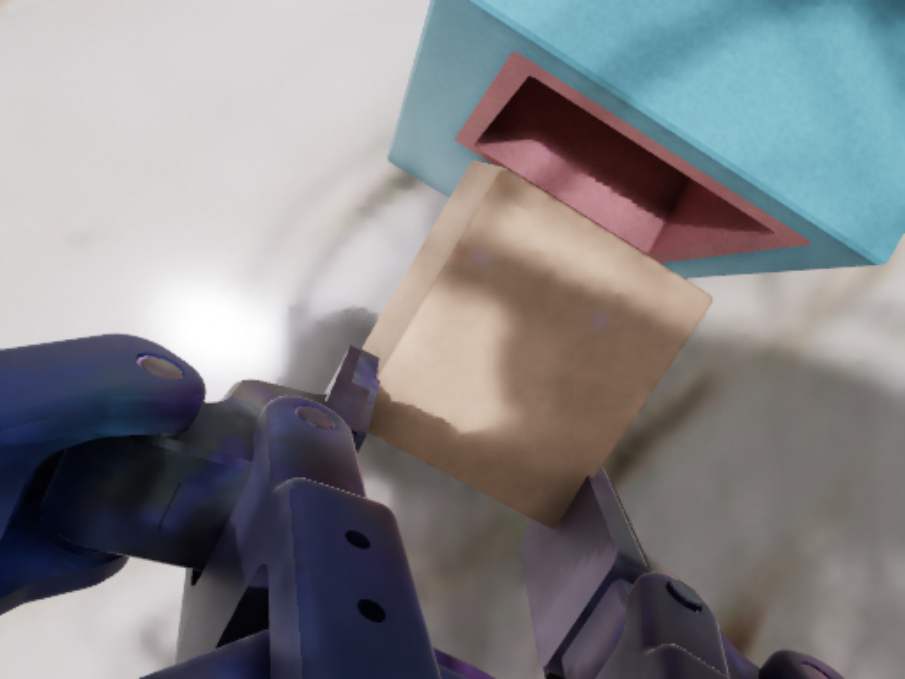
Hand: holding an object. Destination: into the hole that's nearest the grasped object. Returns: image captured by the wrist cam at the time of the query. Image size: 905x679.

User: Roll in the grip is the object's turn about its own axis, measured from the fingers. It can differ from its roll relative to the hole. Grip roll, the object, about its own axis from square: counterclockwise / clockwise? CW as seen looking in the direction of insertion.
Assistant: clockwise
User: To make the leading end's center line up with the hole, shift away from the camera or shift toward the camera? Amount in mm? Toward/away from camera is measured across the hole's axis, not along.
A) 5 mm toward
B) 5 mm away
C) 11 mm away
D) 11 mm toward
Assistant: D
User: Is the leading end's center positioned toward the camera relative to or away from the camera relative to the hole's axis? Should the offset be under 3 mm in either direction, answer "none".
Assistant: away
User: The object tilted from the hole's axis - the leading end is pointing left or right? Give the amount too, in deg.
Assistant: right, 2 deg
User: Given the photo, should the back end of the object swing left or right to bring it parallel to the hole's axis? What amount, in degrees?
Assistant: right, 2 deg
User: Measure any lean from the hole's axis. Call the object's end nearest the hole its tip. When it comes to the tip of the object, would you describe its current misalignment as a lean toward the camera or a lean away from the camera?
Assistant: Toward
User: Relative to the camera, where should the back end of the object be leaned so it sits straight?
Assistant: Toward the camera
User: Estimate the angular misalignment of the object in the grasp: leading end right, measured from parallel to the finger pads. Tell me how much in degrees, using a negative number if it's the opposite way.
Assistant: 3
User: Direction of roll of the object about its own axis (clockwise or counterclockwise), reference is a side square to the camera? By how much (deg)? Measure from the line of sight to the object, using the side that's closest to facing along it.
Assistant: clockwise, 14 deg
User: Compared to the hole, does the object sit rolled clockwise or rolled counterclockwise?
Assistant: clockwise
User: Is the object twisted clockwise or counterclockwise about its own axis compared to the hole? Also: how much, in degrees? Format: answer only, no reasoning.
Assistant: clockwise, 3 deg
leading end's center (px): (578, 219)
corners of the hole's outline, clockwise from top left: (529, 74), (776, 233), (647, 253), (472, 145)
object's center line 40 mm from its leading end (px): (469, 394)
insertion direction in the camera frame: [0.50, -0.87, 0.02]
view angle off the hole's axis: 74 deg
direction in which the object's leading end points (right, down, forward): [0.51, -0.84, -0.18]
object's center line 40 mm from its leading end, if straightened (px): (473, 403)
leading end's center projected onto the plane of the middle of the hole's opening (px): (591, 196)
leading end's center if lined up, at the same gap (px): (586, 207)
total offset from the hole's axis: 11 mm
